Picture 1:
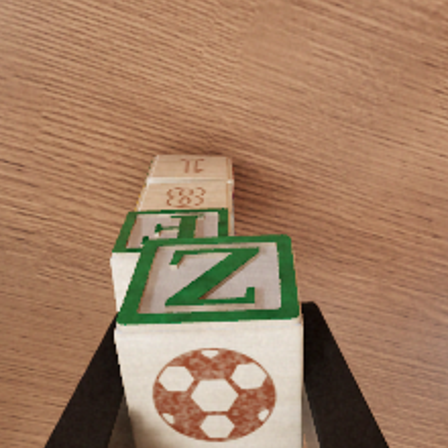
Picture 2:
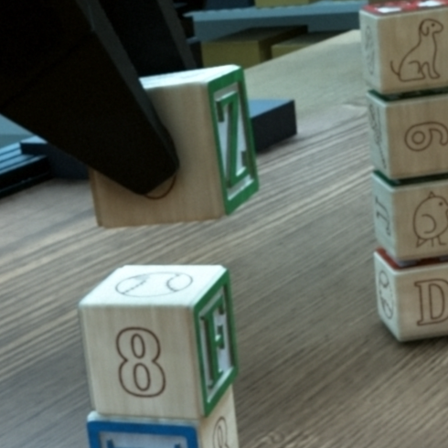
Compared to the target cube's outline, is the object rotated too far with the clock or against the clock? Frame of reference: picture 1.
against
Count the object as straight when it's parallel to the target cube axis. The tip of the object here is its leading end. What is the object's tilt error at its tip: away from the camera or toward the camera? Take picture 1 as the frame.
The tip is off by 4° toward the camera.
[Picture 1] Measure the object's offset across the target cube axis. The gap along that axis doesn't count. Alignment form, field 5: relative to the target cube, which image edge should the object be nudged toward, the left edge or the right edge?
Left edge
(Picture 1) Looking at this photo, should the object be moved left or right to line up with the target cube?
It should be moved left.
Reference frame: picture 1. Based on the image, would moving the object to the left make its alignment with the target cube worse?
No
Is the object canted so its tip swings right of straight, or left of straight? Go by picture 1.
Right
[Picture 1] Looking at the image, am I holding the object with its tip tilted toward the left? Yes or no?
No
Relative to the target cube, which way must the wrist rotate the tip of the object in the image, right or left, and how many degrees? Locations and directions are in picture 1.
Left, 3 degrees
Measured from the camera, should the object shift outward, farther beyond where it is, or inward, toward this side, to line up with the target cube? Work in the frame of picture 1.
Outward
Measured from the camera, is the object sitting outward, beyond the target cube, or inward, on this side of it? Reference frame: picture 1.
Inward
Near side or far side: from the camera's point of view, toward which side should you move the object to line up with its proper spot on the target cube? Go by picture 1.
Far side
